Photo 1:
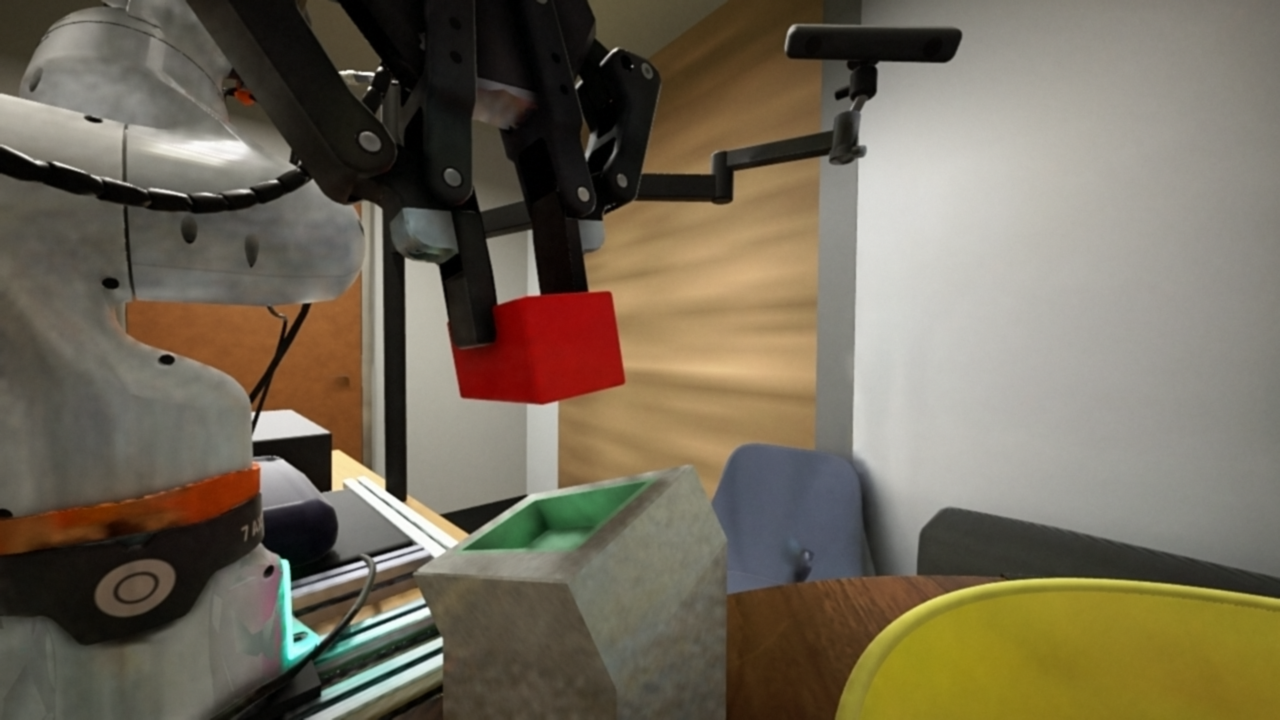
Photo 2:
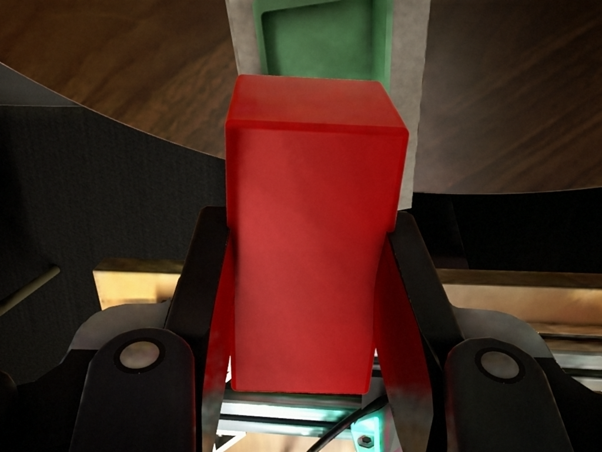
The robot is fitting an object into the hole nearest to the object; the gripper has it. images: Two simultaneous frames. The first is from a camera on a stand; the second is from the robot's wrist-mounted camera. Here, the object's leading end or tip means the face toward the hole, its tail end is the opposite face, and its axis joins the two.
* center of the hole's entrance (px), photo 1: (548, 518)
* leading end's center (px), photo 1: (536, 392)
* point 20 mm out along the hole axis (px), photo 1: (521, 459)
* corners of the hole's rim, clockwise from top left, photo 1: (460, 550), (534, 500), (648, 481), (571, 546)
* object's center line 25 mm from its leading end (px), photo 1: (524, 317)
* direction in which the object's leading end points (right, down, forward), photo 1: [0.14, 0.99, 0.07]
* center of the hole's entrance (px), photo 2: (329, 112)
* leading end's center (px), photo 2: (302, 206)
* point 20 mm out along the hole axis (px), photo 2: (346, 154)
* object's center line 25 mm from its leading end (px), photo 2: (305, 270)
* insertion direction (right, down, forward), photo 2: [-0.19, -0.69, 0.70]
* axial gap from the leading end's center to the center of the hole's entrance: 36.7 mm
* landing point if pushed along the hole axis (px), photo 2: (277, 118)
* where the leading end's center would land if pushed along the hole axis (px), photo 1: (582, 493)
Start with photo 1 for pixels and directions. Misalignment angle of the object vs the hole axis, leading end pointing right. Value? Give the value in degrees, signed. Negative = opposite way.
-15
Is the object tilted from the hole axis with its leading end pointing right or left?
left
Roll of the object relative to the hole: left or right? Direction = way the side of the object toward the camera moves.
left
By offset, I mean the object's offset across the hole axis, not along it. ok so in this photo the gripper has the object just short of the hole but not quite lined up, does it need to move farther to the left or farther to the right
farther to the left
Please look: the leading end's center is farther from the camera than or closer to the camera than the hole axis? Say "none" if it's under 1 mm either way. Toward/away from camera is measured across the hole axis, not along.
farther
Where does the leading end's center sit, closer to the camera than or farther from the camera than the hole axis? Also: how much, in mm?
farther, 7.3 mm
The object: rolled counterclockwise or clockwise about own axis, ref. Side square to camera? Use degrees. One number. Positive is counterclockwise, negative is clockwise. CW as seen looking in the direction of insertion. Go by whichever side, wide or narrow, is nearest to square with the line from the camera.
27
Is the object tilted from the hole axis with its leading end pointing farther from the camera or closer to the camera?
farther
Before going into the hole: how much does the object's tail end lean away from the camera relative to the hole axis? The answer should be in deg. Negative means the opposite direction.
-8
